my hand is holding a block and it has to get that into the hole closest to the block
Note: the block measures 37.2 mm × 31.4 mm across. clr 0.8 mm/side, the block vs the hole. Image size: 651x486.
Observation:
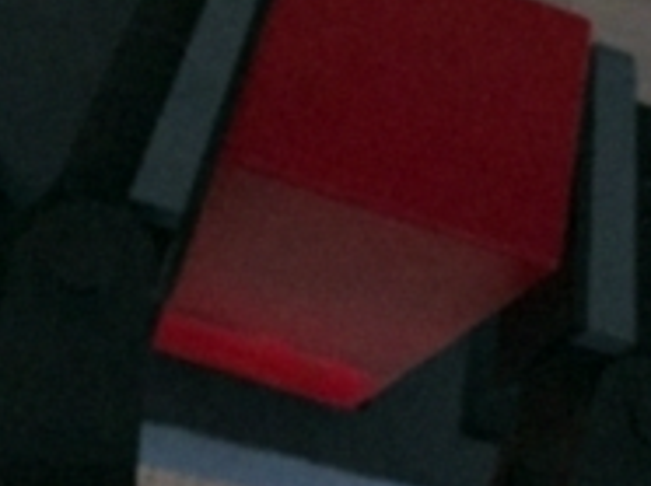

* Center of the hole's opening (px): [287, 292]
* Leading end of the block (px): [278, 292]
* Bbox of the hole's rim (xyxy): [158, 181, 396, 411]
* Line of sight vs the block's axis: 17°
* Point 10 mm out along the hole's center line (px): [302, 276]
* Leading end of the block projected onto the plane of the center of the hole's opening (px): [275, 296]
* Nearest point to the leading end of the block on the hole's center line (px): [290, 288]
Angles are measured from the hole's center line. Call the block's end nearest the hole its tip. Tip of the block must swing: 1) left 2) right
1
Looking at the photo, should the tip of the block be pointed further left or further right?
It should be pointed further left.
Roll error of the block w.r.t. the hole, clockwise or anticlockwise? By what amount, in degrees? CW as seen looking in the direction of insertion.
3° clockwise
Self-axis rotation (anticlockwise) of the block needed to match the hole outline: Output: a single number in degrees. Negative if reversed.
3
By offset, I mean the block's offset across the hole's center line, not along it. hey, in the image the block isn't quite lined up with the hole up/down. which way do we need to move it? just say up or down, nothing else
up
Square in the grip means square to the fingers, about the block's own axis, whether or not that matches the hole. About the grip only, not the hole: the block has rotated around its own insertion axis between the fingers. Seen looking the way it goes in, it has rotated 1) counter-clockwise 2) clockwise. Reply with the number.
2
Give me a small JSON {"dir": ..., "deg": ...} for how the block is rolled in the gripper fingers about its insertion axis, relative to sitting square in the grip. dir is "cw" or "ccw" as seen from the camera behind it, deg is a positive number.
{"dir": "cw", "deg": 2}
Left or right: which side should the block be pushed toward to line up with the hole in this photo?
right
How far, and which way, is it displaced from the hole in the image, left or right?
2.2 mm left
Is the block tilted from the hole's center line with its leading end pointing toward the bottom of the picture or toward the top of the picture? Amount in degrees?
3° up
